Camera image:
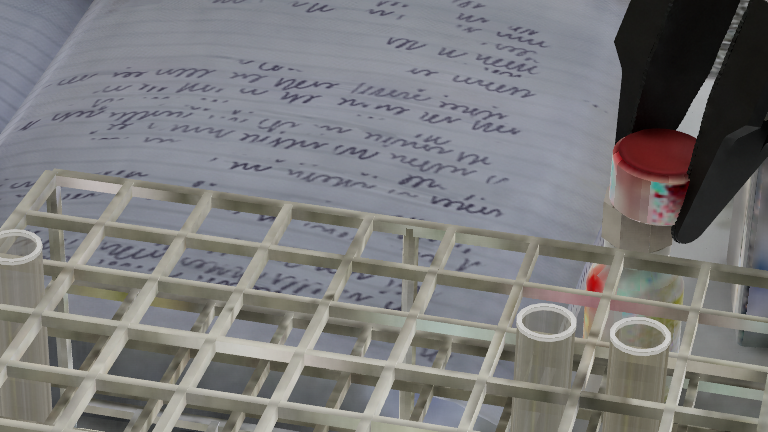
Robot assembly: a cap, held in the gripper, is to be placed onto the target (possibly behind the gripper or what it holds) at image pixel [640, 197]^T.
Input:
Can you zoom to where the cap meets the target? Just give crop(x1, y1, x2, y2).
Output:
crop(580, 130, 750, 300)
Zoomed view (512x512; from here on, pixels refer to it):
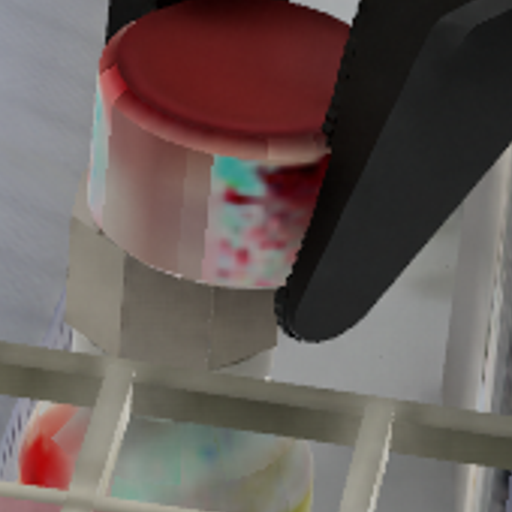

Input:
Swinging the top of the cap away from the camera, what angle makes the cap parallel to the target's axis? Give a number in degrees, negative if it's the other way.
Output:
1.6

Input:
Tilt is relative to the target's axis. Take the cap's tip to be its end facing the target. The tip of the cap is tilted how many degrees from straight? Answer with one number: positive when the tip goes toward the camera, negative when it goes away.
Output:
-1.6°
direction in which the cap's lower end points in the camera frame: [-0.03, 0.84, 0.54]
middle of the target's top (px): (182, 204)
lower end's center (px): (236, 210)
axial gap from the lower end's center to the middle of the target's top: 5.1 mm
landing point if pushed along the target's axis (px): (232, 268)

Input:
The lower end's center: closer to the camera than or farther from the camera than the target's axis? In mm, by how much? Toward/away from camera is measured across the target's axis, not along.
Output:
9.0 mm closer

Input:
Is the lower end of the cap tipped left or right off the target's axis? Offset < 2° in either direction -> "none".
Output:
none

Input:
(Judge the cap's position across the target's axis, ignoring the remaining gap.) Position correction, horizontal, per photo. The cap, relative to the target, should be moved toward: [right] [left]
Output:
Left

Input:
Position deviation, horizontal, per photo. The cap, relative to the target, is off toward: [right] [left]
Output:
Right
